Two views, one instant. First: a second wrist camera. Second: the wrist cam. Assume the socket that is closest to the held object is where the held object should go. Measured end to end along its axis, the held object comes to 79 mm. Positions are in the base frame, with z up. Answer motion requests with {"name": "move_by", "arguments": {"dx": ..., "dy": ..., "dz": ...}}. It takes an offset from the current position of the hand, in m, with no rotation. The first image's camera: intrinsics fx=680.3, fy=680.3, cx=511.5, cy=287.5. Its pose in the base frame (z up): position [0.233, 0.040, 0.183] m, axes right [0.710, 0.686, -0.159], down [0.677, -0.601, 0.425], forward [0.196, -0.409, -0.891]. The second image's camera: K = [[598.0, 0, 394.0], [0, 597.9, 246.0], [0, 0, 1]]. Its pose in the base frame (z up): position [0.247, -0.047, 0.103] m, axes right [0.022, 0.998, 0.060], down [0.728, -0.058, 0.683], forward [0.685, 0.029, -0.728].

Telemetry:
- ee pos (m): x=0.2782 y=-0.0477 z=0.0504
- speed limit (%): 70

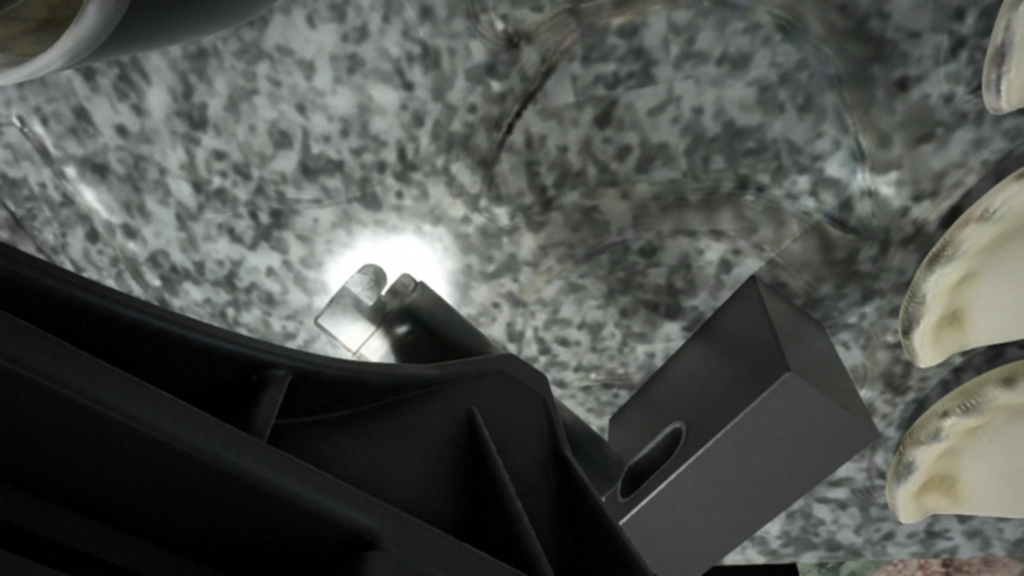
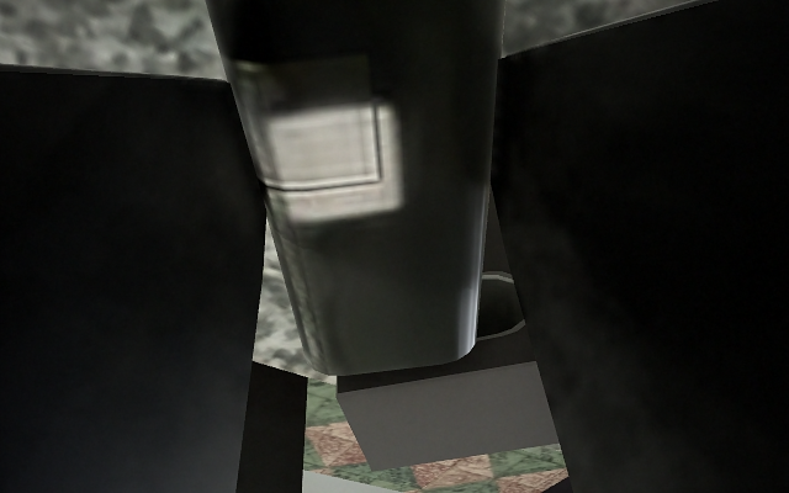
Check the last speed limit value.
70%
